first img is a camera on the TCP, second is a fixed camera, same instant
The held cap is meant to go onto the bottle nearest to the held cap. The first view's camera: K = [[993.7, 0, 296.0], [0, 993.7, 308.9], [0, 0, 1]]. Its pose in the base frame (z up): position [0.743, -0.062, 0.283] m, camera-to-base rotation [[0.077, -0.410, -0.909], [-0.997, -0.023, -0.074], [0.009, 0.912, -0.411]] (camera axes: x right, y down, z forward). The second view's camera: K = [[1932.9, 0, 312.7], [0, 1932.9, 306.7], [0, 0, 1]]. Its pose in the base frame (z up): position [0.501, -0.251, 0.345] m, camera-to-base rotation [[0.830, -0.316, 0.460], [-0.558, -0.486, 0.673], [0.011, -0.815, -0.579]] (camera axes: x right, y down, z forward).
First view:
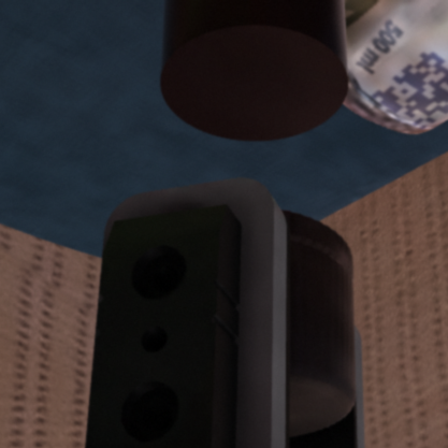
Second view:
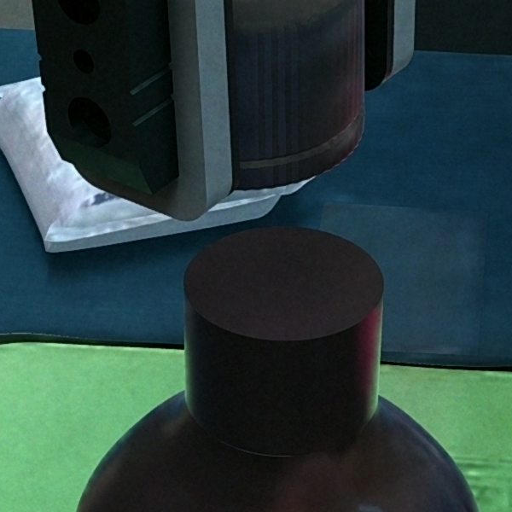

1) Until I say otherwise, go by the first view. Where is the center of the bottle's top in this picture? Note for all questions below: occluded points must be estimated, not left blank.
(254, 88)
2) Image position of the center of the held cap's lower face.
(238, 259)
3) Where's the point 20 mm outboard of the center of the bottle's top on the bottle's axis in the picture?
(253, 206)
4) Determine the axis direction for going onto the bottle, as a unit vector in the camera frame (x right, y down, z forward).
[-0.01, -0.91, 0.41]
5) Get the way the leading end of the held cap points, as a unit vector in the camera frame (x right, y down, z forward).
[-0.01, -0.92, 0.40]
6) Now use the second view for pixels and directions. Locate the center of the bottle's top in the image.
(283, 280)
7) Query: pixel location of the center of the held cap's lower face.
(238, 127)
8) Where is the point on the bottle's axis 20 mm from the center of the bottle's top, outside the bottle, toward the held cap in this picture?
(284, 156)
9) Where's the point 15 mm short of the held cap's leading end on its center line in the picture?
(236, 24)
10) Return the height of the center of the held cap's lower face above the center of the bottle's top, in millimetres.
25.4 mm
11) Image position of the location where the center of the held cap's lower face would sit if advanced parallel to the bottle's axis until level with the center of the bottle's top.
(240, 287)
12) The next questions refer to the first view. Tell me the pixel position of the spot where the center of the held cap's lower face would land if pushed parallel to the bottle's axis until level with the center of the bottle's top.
(240, 111)
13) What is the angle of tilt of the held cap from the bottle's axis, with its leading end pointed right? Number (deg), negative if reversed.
0
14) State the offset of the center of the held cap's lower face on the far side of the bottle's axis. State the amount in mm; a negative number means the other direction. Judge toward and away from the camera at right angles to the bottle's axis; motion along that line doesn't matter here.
+5.8
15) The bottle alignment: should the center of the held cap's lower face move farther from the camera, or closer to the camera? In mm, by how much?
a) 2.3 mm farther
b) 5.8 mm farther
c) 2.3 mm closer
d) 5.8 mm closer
d
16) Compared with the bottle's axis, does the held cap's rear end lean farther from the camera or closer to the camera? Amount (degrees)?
farther, 1°
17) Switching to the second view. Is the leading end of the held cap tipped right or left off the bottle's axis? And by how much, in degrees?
0°
